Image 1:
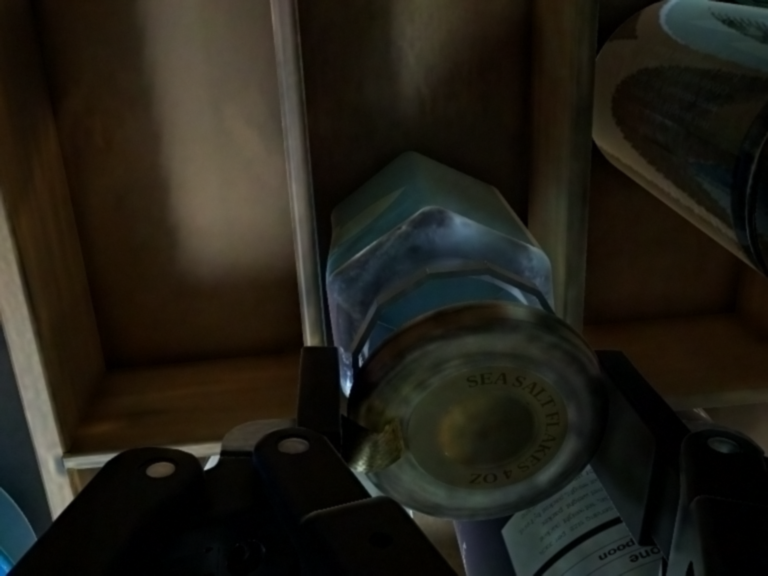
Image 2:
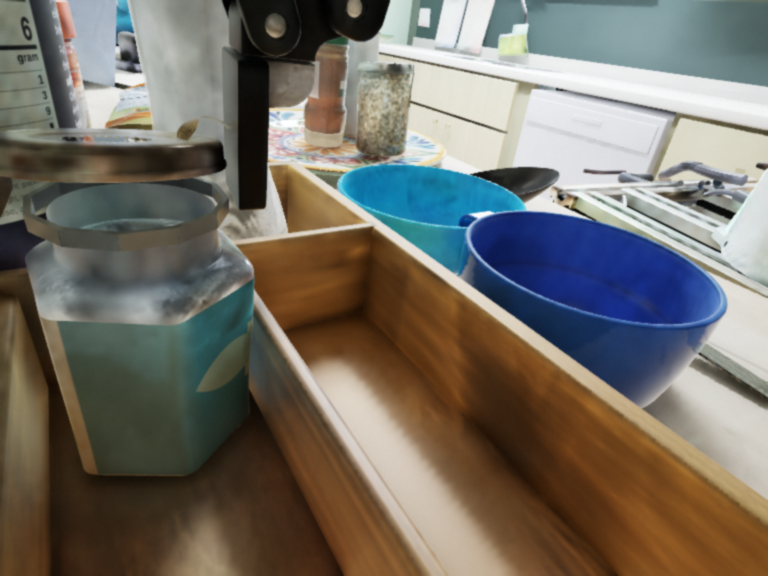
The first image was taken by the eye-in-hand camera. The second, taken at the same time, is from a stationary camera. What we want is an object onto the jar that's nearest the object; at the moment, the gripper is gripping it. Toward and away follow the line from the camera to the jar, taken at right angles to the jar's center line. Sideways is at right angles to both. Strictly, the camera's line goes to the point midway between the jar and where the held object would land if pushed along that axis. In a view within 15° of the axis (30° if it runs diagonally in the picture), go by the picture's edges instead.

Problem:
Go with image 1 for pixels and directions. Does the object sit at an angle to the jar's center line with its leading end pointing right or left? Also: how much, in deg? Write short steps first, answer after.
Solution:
Leading end at (475, 408)
10 mm back along its center line: (484, 443)
If it were straight, that would be at (486, 436)
The difference has a component of 3.9 px left
At about 5.47 px/mm, that's 3.9 / 5.47 = 0.7 mm
Its back end leans asin(0.7 / 10) = 4° that way, so its leading end points right
Final answer: Right, 4°

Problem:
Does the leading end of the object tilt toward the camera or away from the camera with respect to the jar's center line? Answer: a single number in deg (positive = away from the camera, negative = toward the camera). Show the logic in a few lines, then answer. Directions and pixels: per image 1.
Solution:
If it were straight, the object would be seen about 33° from end-on
It's seen about 41° from end-on
Its back end leans 41 - 33 = 8° away from the camera, so its leading end points toward the camera
Final answer: -8

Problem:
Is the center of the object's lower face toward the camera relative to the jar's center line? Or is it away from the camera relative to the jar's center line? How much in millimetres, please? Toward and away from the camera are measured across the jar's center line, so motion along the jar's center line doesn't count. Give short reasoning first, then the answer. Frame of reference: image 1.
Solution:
Image 1: leading end at (475, 408), jar at (461, 371)
Image 2: leading end at (118, 166), jar at (132, 196)
Let g be the gap along the axis, d the offset away from image 1's camera, and s the offset to the right in image 1
s ≈ 0.1 mm
In image 1 it looks 7.7 mm out along the axis: 0.5 g + 0.87 d = 7.7
In image 2 it looks 7.4 mm out along the axis: 0.94 g + 0.31 d - 0.12 s = 7.4
Solving: g = 6.1 mm, d = 5.3 mm
Final answer: Away, 5.3 mm
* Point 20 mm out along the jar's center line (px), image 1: (481, 424)
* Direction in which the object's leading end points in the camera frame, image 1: [-0.07, -0.52, 0.85]
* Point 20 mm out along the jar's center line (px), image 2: (118, 110)
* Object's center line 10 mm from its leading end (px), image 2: (111, 122)
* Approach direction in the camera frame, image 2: [-0.12, 0.86, 0.50]
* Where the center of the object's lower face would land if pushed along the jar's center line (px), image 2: (122, 190)
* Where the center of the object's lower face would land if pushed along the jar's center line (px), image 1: (469, 392)
